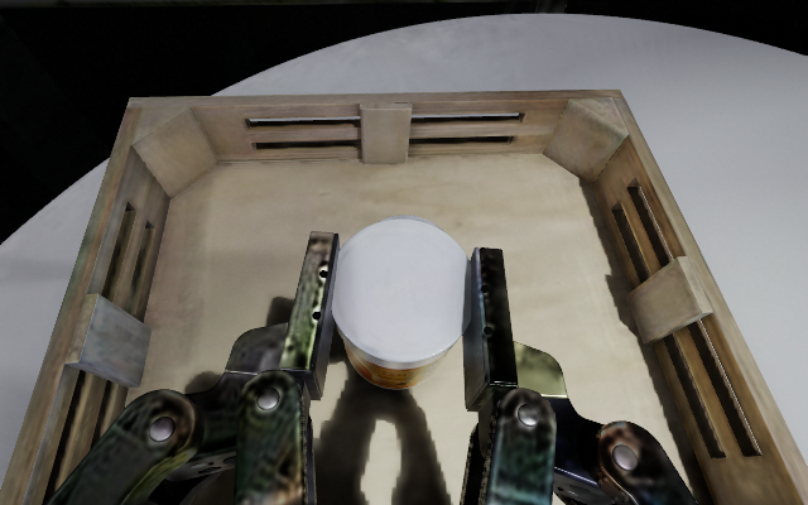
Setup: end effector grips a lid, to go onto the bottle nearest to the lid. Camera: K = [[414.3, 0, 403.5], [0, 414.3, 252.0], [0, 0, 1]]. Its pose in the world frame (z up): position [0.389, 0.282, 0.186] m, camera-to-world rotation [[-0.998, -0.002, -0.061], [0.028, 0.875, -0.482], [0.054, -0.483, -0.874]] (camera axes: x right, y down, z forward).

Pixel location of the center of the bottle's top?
(406, 255)

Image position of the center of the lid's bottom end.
(400, 297)

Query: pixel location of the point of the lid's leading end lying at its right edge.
(469, 307)

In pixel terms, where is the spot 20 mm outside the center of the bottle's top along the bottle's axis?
(410, 224)

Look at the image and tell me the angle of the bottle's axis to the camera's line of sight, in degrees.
29

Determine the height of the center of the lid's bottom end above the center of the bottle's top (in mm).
16.2

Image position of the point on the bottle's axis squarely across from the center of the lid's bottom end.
(410, 230)

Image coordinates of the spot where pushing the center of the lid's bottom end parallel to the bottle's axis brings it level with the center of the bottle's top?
(398, 317)

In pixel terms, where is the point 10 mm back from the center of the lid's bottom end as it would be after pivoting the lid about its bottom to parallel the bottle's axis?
(402, 283)

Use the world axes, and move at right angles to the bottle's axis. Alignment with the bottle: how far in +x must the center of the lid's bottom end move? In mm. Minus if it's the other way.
-3.5

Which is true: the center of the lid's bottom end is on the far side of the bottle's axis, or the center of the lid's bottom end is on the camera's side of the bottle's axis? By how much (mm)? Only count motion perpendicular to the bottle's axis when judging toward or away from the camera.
23.1 mm to the camera's side

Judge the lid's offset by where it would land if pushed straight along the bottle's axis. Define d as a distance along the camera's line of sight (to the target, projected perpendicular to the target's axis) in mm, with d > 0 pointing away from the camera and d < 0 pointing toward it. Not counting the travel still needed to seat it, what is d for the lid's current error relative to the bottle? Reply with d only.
-23.1

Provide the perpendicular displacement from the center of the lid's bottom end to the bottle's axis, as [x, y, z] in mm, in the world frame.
[-3.5, -22.8, 0.0]

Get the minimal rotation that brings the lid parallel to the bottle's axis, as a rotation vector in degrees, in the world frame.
[6, 1, 0]

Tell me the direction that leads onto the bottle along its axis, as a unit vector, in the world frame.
[0.00, 0.00, -1.00]

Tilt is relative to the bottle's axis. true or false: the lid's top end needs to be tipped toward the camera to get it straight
false

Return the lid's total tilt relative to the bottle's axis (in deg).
6
